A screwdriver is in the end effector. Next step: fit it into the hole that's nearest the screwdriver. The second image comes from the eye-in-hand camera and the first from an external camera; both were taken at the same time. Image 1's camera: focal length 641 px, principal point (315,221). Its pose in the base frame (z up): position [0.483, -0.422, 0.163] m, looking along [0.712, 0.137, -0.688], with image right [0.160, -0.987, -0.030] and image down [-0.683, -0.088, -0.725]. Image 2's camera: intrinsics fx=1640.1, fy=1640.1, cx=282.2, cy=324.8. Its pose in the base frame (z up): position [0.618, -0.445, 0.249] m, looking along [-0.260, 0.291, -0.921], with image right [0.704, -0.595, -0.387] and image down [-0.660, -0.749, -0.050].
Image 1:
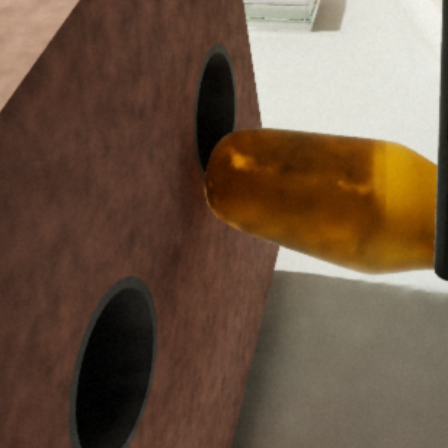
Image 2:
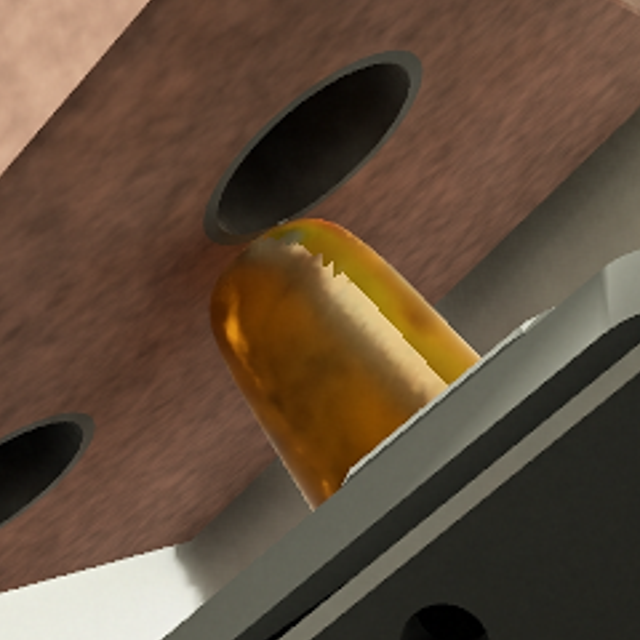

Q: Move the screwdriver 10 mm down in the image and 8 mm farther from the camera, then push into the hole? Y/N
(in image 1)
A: No. That move goes the wrong way. Tilt the screwdriver's rear end 8° up in the image and 3° closer to the camera, pivoting on its leading end. Shift the screwdriver 10 mm up in the image and 8 mm farther from the camera. Then slide it straight in.
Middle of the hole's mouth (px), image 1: (217,116)
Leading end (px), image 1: (210,169)
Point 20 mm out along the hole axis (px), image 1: (314,123)
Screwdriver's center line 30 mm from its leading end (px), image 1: (362,204)
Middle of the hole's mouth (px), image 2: (314,151)
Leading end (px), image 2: (251,248)
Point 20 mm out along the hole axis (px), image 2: (432,292)
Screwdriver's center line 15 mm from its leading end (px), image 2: (337,354)
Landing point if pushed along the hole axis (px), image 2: (242,236)
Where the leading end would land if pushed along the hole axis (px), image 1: (201,169)
